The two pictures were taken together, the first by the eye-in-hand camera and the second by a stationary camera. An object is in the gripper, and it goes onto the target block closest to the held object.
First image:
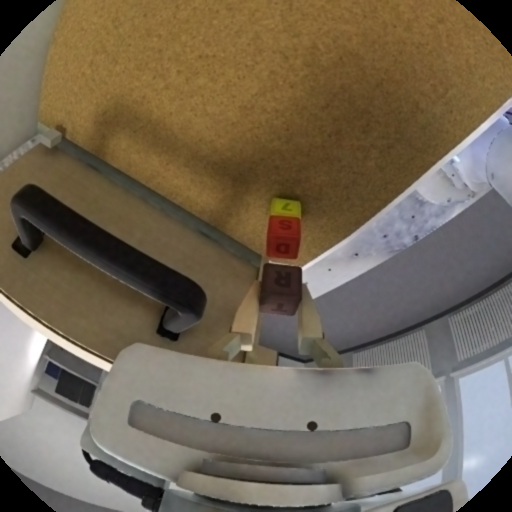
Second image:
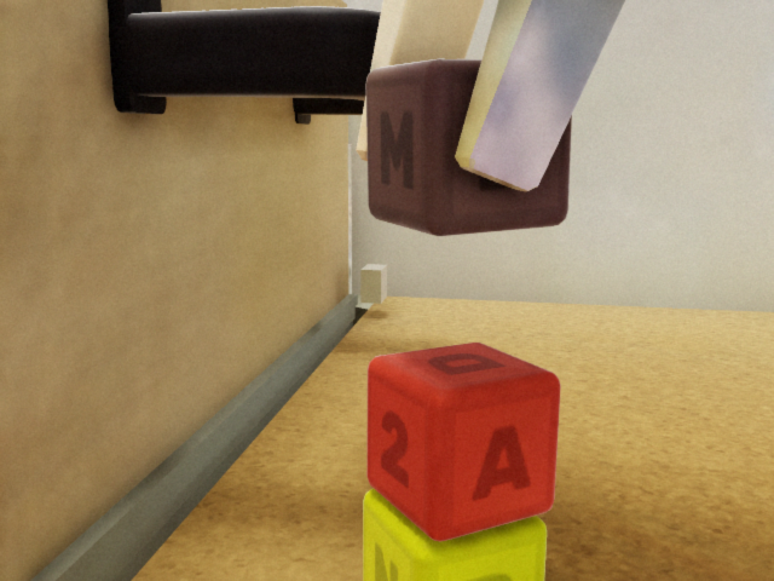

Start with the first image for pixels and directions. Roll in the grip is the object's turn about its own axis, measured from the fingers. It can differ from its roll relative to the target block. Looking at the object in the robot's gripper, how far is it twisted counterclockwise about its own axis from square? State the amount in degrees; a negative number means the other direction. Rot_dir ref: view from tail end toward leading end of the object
-5

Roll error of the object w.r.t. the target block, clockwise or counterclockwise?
Clockwise

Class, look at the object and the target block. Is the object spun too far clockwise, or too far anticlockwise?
clockwise

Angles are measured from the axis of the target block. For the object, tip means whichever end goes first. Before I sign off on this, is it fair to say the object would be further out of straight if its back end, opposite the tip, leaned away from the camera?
Yes
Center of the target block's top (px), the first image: (282, 248)
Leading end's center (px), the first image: (280, 274)
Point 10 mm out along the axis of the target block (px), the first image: (282, 256)
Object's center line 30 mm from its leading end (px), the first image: (279, 303)
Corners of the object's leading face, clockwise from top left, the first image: (264, 261), (302, 265), (295, 285), (261, 281)
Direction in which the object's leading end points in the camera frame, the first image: [0.11, -0.76, 0.64]
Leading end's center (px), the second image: (464, 223)
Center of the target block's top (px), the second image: (461, 363)
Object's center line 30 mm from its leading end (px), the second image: (465, 85)
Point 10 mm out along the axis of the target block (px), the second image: (462, 321)
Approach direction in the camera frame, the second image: [-0.01, 0.98, 0.20]
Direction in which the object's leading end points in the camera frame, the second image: [0.01, 0.97, 0.22]
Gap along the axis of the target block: 32 mm
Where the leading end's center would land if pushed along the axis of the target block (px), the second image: (460, 362)
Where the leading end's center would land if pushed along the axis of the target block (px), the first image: (282, 248)
